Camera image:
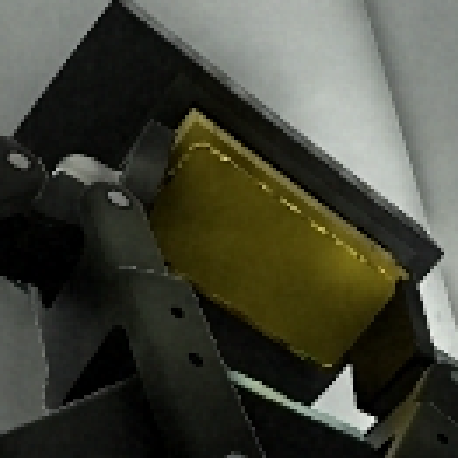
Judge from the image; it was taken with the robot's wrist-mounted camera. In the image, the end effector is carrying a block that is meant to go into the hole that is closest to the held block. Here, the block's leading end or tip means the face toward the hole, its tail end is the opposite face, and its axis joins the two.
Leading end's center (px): (256, 232)
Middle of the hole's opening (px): (255, 227)
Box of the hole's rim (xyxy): [115, 100, 389, 339]
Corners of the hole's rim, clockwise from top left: (193, 100), (389, 248), (312, 339), (115, 201)
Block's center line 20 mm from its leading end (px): (266, 258)
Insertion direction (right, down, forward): [-0.14, -0.13, 0.98]
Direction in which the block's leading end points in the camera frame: [-0.20, -0.10, 0.97]
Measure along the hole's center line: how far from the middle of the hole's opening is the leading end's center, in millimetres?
Unclear at this size: roughly 0 to 20 mm. A closer look would settle it.
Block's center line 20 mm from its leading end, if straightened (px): (261, 260)
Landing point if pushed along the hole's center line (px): (255, 227)
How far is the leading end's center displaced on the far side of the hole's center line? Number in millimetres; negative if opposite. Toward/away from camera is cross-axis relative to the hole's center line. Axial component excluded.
0.1
